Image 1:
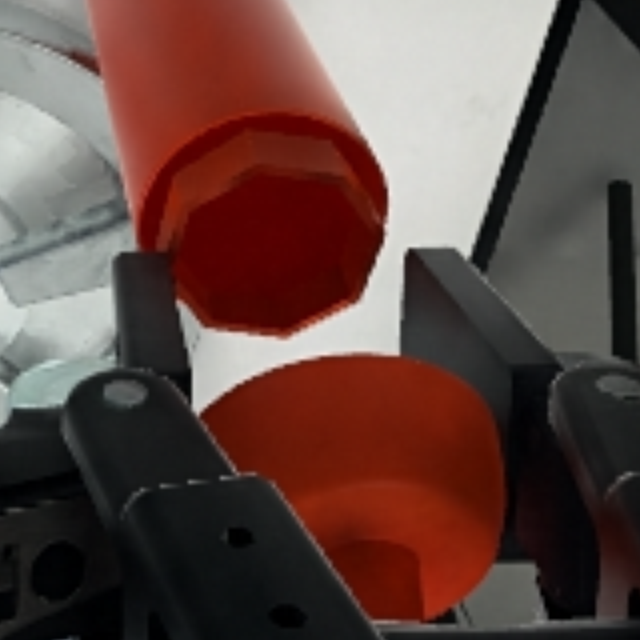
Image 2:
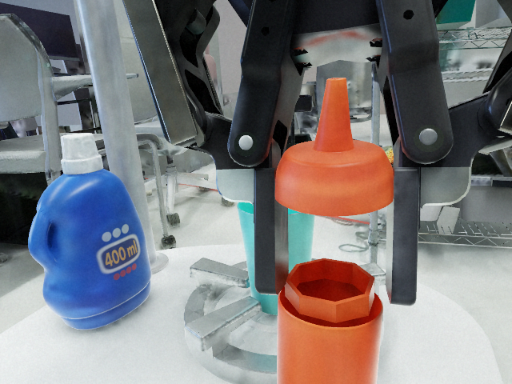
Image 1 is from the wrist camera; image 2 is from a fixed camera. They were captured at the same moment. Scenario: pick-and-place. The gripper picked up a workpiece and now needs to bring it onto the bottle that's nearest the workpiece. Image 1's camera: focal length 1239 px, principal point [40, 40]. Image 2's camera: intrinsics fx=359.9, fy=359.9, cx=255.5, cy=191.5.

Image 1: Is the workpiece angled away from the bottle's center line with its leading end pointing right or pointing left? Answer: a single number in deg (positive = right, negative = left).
+2
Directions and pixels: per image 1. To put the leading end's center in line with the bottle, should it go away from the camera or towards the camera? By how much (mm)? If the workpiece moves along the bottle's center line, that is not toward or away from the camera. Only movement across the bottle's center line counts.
Towards, 3.5 mm
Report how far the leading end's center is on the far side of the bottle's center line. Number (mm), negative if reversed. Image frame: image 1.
+3.5
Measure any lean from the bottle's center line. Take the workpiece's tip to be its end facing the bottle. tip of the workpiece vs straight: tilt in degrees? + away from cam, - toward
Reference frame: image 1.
-6°
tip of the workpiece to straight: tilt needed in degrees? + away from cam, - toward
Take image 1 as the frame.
+6°
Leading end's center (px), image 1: [331, 459]
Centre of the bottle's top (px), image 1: [272, 255]
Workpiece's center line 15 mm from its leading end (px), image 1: [362, 587]
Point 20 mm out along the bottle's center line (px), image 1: [302, 365]
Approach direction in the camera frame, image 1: [-0.01, -0.49, 0.87]
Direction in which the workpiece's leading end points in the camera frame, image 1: [-0.01, -0.57, 0.82]
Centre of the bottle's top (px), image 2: [329, 278]
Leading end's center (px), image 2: [332, 191]
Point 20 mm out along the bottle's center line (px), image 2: [329, 222]
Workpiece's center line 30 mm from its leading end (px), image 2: [331, 88]
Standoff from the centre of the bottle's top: 31.1 mm
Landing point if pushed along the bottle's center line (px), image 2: [332, 284]
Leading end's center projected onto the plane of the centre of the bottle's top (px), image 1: [279, 274]
